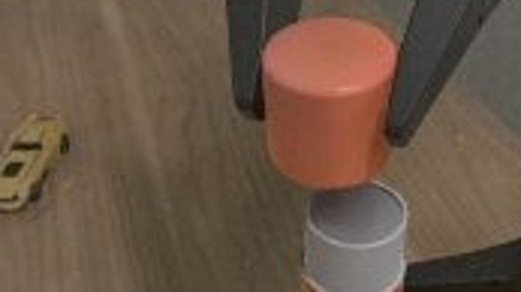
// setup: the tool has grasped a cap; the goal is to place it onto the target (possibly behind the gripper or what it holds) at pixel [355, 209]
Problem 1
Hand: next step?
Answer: Tilt the cap's back end 6 deg away from the viewer, pivoting on its leading end. Shift the cap 6 mm to the right and 2 mm toward the viewer. Then push it straight on.
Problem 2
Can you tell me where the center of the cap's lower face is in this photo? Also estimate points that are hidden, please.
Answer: [330, 144]
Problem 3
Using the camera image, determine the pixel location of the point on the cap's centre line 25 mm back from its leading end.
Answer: [329, 49]
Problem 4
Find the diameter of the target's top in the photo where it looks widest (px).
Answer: 104 px
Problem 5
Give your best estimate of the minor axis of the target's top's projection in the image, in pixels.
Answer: 70 px
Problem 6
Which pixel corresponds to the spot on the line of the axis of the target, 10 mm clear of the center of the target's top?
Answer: [357, 177]
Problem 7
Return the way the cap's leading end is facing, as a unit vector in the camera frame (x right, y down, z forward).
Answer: [0.02, 0.72, 0.69]
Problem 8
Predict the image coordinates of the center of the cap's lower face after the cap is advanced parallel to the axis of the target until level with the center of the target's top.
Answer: [329, 203]
